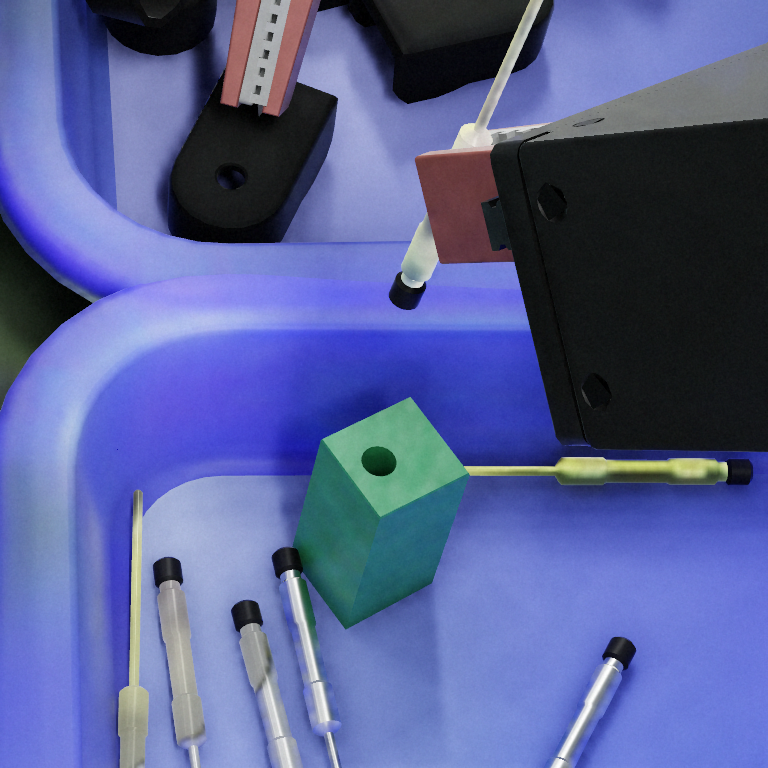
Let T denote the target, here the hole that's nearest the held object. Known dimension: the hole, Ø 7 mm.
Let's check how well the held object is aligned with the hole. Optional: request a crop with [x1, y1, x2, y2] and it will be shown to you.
[170, 190, 560, 580]
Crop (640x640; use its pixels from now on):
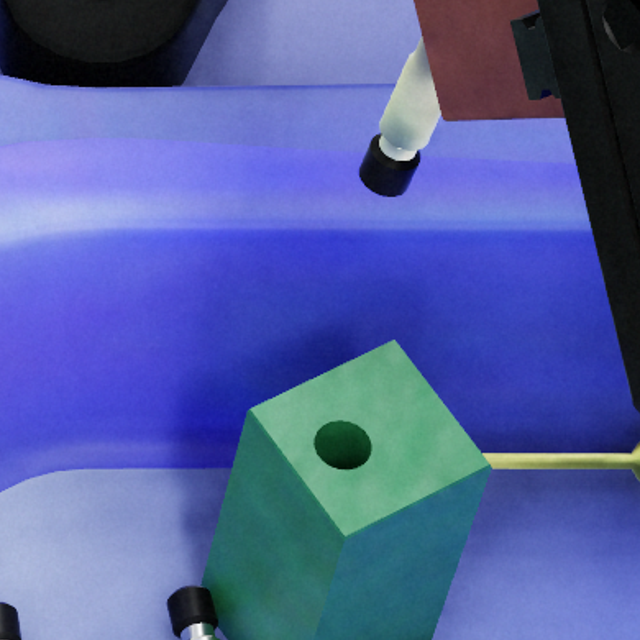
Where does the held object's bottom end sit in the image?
x=381, y=181
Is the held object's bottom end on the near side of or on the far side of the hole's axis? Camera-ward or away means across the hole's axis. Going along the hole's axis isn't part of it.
near side
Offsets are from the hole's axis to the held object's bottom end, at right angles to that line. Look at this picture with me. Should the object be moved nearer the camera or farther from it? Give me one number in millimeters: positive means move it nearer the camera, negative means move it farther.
-2 mm
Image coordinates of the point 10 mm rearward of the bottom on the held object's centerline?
x=409, y=119
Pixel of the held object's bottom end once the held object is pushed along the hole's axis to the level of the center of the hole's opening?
x=304, y=448
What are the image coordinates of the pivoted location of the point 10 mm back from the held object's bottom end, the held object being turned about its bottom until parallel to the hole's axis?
x=397, y=127
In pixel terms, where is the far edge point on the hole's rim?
x=349, y=421
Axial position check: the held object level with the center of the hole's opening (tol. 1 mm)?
no
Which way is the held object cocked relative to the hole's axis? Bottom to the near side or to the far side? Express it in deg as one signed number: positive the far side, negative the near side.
-10
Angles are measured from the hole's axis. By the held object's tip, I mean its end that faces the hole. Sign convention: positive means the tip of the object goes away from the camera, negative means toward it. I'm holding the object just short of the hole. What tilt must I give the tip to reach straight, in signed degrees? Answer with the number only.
10
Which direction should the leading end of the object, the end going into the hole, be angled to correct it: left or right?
right
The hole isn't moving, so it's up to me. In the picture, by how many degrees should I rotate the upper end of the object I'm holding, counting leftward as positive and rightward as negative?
6°
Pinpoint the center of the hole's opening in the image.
x=342, y=445
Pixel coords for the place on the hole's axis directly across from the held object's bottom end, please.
x=423, y=178
